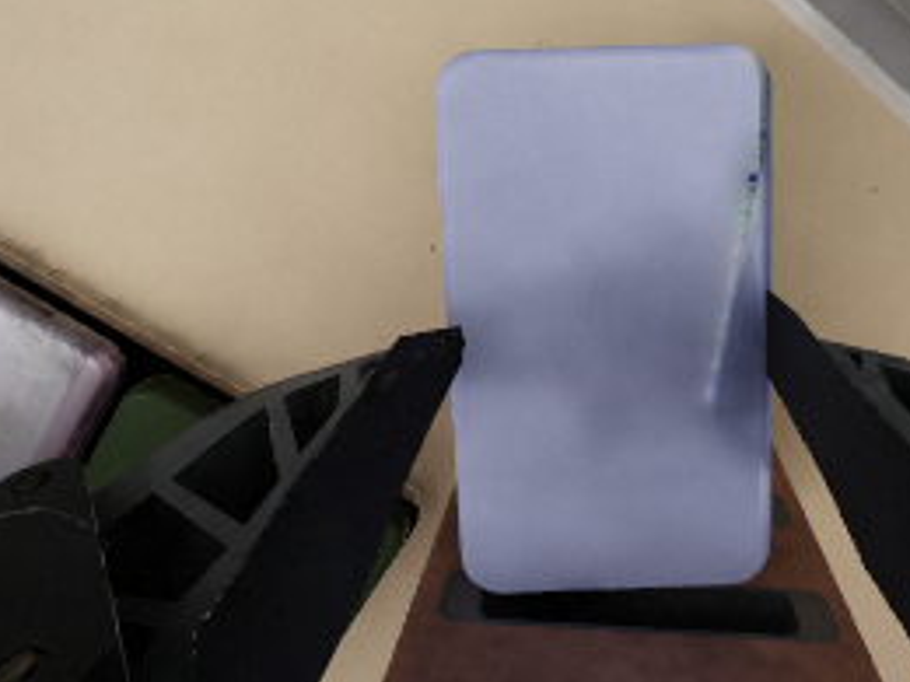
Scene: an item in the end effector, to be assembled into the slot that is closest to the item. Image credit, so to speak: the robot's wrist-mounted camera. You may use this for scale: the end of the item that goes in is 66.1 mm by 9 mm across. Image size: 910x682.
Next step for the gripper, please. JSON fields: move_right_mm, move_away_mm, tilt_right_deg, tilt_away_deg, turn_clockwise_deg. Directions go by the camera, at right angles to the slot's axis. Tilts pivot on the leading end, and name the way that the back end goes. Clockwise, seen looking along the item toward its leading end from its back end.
{"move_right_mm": 5.1, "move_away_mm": -3.6, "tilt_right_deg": 5, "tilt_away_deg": -2, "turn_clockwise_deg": 1}
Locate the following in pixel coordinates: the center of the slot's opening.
[638, 605]
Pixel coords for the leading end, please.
[616, 578]
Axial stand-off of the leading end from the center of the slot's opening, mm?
2 mm
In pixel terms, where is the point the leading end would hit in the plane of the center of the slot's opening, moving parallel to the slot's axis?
[615, 587]
